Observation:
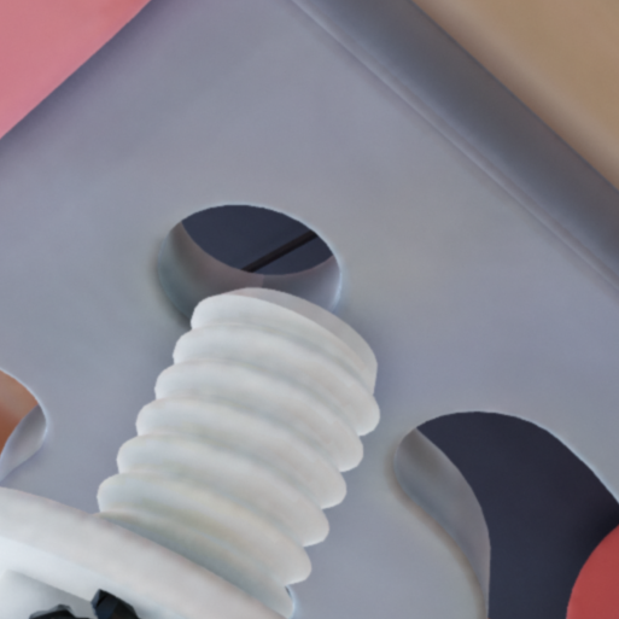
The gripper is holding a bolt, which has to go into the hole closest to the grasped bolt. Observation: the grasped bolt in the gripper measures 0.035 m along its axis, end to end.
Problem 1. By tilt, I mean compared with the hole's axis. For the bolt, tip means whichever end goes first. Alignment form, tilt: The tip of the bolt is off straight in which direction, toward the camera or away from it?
The tip is off straight by 18.2° toward the camera.
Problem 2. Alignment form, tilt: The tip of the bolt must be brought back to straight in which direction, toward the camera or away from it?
The tip must be brought back 18.2° away from the camera.
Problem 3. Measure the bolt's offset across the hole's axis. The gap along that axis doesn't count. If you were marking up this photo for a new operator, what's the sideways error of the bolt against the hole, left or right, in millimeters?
Right, 4.3 mm
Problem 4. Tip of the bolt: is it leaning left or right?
Right.
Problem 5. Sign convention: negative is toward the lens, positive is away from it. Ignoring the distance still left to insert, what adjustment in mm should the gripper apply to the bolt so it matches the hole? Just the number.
9.6
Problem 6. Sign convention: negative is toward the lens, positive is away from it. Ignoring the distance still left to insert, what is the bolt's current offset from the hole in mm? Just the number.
-9.6
